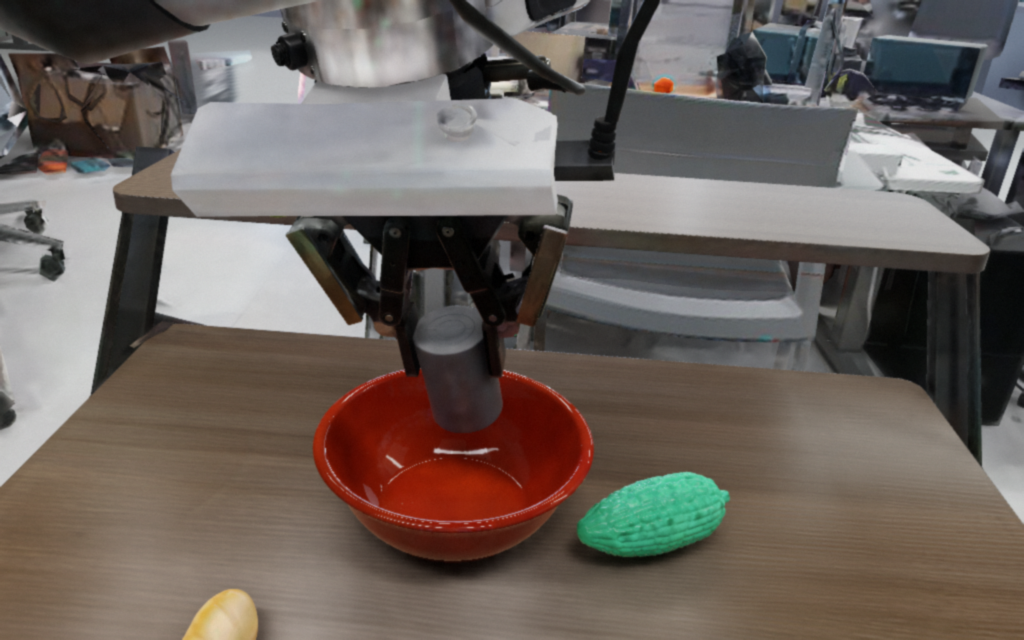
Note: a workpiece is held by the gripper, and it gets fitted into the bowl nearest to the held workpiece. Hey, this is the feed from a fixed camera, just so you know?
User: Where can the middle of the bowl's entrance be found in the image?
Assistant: (455, 432)
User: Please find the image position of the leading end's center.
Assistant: (467, 407)
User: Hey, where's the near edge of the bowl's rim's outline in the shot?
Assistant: (452, 520)
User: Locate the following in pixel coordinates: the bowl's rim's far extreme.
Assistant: (457, 366)
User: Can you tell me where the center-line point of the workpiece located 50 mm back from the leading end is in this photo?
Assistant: (454, 343)
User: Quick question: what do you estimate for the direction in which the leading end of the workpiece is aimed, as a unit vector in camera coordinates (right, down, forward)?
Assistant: [0.12, 0.78, 0.61]
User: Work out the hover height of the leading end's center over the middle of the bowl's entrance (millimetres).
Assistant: 7.3 mm
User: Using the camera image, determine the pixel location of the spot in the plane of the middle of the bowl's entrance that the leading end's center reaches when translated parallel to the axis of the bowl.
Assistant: (467, 417)
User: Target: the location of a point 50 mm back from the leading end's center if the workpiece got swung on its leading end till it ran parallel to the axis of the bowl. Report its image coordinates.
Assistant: (469, 333)
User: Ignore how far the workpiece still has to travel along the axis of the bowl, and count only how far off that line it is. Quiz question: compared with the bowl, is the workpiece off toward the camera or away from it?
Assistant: Away from it
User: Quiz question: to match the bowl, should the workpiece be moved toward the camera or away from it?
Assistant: Toward it
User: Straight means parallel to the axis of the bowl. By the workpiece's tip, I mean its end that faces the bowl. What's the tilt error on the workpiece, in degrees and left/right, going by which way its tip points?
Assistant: 10° right
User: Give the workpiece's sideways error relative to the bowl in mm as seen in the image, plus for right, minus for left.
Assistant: +6.7 mm
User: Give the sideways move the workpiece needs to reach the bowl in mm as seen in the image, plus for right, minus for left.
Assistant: -6.7 mm
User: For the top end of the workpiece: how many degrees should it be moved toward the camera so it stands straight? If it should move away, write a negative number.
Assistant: -10°
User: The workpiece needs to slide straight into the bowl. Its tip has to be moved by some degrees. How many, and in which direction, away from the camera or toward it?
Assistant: 10 degrees, toward the camera.
